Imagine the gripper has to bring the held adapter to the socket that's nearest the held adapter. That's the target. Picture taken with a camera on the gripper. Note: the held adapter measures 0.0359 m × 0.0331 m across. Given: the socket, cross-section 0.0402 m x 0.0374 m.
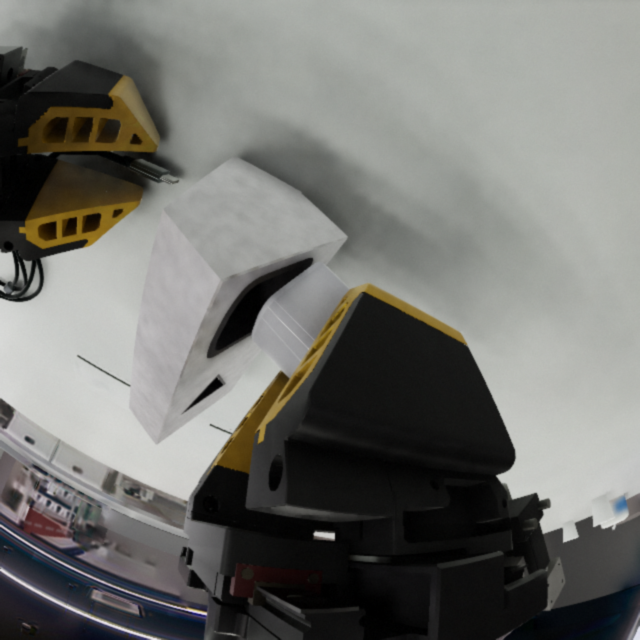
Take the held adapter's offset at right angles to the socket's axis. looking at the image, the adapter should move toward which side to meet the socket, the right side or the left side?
the left side

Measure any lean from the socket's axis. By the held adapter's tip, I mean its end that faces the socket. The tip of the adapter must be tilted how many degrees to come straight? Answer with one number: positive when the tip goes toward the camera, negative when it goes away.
-2°

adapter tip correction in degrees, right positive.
2
